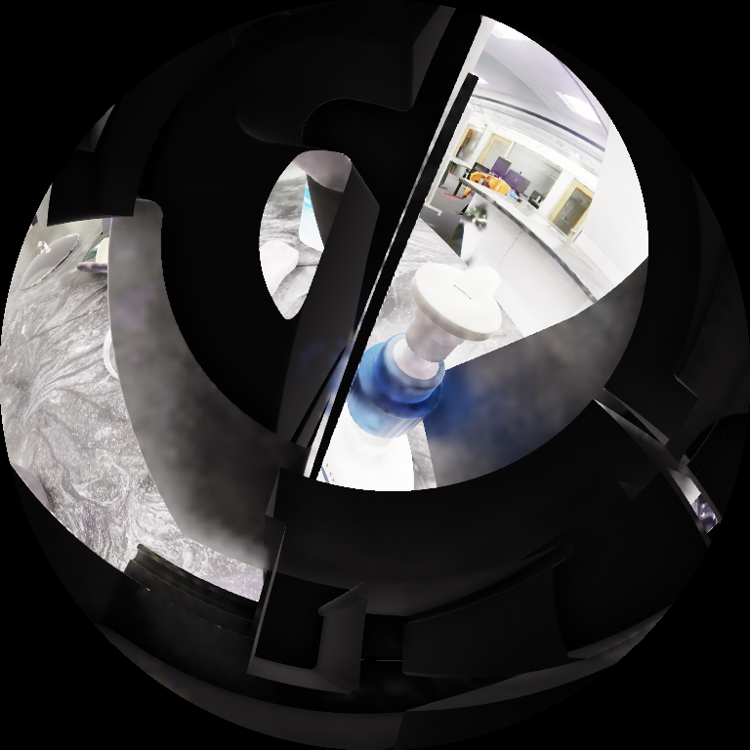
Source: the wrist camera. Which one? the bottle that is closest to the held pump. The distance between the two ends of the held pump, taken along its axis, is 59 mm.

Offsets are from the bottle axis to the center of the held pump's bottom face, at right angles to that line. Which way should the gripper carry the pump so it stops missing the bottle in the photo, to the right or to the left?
It should carry it to the right.
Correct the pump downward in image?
No
